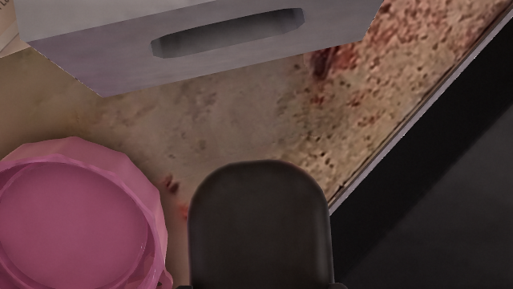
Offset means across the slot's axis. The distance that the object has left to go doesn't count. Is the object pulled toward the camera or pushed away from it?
pushed
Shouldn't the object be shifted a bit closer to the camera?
Yes
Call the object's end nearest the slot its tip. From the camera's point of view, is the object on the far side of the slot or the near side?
The far side
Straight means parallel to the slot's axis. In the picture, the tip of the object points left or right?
right
